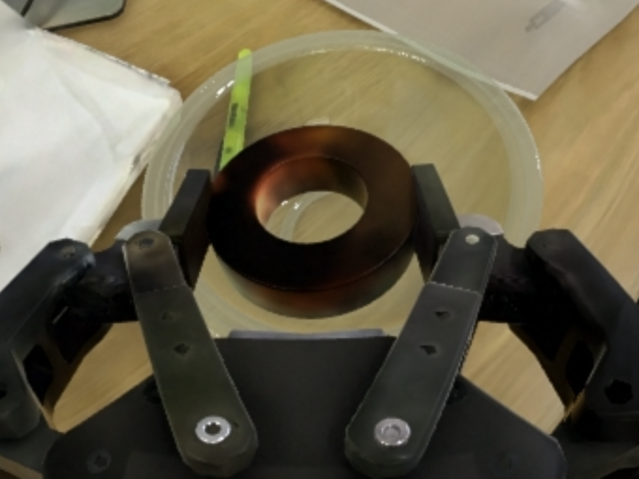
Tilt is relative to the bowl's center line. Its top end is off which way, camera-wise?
Away from the camera.

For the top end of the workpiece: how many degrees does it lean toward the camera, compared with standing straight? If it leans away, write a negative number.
-9°

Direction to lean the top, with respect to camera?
Toward the camera.

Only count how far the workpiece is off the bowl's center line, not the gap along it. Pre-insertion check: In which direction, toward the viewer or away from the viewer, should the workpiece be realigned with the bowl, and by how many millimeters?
Away from the viewer, 45.3 mm

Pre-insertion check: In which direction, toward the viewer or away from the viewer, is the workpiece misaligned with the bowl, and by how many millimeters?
Toward the viewer, 45.3 mm

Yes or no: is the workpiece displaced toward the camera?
Yes

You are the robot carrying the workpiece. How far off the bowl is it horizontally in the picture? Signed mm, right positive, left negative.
-13.1 mm
